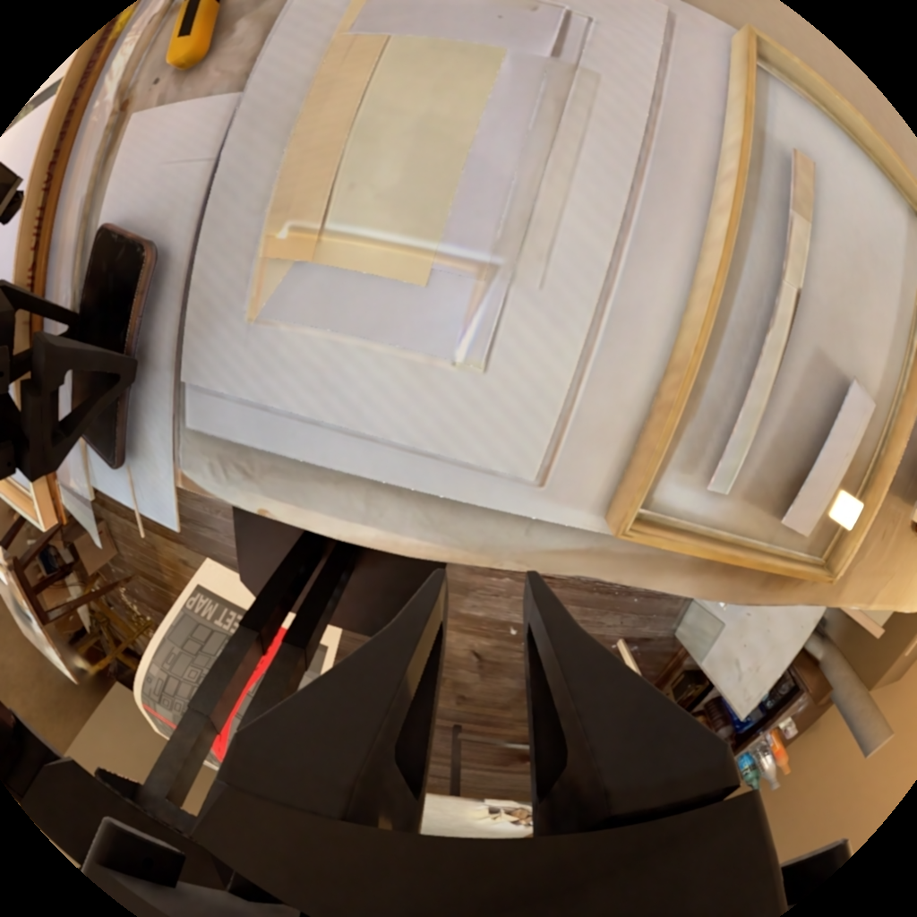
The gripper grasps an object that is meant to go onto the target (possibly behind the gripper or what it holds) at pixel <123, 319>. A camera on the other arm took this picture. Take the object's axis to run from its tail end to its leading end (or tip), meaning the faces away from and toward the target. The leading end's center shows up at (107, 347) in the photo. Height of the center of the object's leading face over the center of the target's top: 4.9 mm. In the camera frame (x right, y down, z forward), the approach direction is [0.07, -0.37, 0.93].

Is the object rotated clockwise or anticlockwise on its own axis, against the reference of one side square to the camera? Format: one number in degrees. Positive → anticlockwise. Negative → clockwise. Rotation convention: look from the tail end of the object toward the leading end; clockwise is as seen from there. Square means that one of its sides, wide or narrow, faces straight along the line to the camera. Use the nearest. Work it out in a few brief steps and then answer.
Across its leading end, its midline runs from (100, 445) to (133, 231)
Square to the camera, that would run from (123, 459) to (108, 233)
So it's rolled about 26° clockwise
=> -26
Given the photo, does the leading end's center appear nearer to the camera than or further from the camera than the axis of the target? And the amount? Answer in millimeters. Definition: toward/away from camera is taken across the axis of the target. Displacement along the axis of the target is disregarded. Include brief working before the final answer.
Leading end at (107, 347), target at (123, 319)
Gap along the axis ≈ 4.9 mm
Pushed straight on, it lands at (113, 346)
Its miss has a component of 12.4 px further from the camera
Scale that way ≈ 0.85 px/mm
Offset = 12.4 / 0.85 = 14.6 mm
=> 14.6 mm further
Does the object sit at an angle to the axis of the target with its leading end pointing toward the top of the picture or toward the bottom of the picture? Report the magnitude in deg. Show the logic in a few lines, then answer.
Leading end at (107, 347)
10 mm back along its center line: (95, 350)
If it were straight, that would be at (96, 350)
The difference has a component of 0.5 px toward the top of the picture
At about 1.59 px/mm, that's 0.5 / 1.59 = 0.3 mm
Its tail end leans asin(0.3 / 10) = 2° that way, so its leading end points toward the bottom of the picture
=> 2 degrees down
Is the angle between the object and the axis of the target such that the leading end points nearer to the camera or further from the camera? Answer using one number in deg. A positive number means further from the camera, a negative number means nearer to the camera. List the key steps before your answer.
If it were straight, the object would be seen about 55° from end-on
It's seen about 60° from end-on
Its tail end leans 60 - 55 = 5° further from the camera, so its leading end points nearer to the camera
=> -5
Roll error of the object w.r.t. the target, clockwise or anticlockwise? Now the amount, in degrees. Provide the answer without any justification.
11 degrees clockwise
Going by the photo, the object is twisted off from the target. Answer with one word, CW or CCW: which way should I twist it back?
CCW
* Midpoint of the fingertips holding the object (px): (108, 346)
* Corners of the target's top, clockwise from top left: (128, 113), (244, 91), (179, 536), (91, 485)
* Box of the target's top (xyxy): [91, 91, 244, 536]
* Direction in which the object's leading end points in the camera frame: [0.15, -0.33, 0.93]
